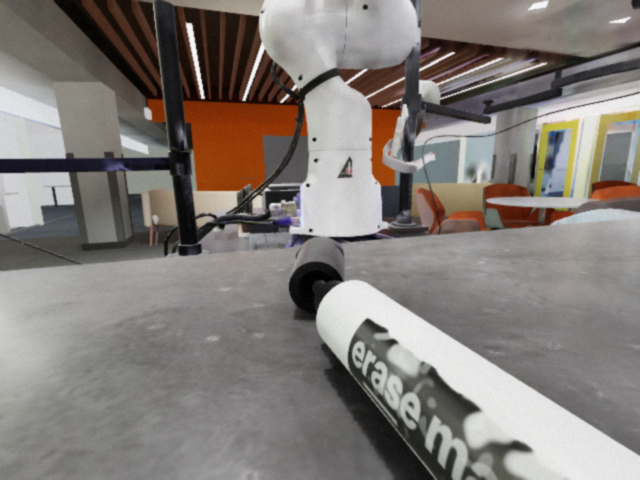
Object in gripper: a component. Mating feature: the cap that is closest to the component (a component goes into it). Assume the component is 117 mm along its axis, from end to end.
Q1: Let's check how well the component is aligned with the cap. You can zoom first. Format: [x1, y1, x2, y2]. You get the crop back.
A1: [260, 220, 390, 350]
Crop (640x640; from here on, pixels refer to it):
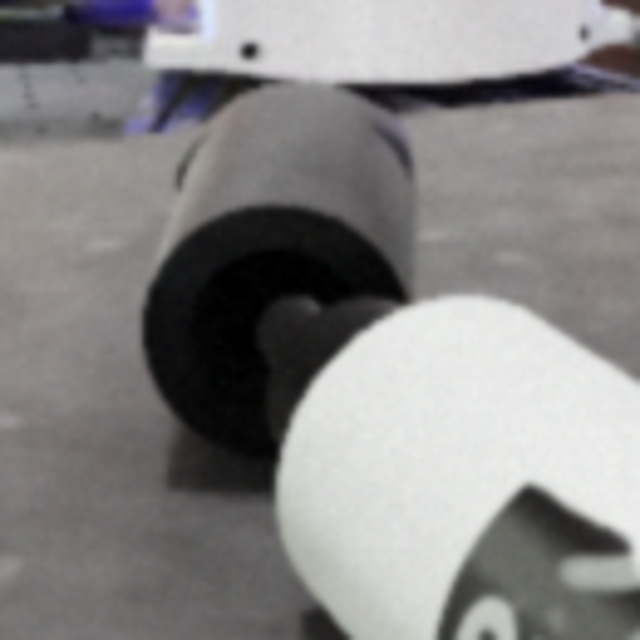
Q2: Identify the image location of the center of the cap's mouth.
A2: (276, 334)
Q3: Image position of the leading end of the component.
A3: (277, 319)
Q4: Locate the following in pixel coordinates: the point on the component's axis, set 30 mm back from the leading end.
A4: (543, 557)
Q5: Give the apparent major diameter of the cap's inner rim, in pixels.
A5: 178 px
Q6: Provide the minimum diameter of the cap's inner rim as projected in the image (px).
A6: 167 px
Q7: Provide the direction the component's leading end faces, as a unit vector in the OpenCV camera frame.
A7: [-0.37, -0.19, 0.91]
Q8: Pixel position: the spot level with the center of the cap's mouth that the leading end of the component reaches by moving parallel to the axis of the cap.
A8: (280, 302)
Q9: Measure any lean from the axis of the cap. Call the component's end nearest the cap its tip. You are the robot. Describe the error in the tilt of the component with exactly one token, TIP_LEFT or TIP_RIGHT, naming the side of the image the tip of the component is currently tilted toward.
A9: TIP_LEFT
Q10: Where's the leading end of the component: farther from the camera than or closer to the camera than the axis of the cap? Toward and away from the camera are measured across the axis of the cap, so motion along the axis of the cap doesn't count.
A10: Closer
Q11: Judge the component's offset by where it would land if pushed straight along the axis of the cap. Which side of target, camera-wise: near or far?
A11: Near.
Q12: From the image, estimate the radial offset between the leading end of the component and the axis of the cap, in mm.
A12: 2.0 mm
